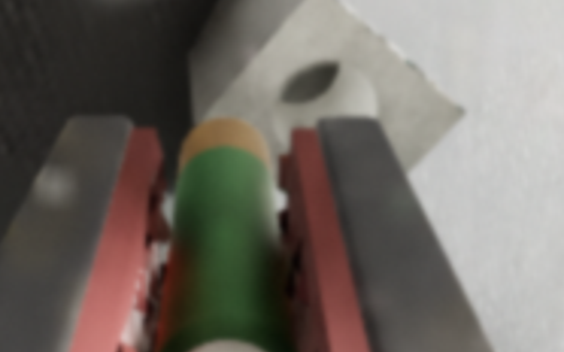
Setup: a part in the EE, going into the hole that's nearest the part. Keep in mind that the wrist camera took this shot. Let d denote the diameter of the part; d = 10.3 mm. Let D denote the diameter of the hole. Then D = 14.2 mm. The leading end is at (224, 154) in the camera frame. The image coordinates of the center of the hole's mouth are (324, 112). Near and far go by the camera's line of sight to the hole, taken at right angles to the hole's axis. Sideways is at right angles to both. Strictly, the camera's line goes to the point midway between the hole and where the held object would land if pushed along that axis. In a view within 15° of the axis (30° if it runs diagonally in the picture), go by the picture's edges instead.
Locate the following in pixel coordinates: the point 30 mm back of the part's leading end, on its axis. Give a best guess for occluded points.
(226, 282)

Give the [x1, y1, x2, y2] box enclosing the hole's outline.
[272, 61, 377, 161]

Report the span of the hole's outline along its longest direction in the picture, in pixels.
107 px

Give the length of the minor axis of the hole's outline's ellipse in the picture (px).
99 px

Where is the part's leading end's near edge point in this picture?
(210, 116)

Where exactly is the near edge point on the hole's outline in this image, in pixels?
(308, 64)

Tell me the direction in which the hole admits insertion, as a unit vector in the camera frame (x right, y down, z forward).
[-0.05, -0.33, 0.94]

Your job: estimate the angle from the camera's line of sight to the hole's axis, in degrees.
21°

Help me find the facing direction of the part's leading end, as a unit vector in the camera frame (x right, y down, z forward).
[0.01, -0.34, 0.94]

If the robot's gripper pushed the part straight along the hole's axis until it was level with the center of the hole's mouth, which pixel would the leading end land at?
(218, 115)

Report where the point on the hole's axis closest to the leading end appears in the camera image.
(345, 150)

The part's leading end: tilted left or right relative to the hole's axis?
right

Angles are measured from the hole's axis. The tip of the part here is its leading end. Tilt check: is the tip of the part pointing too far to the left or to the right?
right

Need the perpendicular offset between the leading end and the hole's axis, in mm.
14 mm
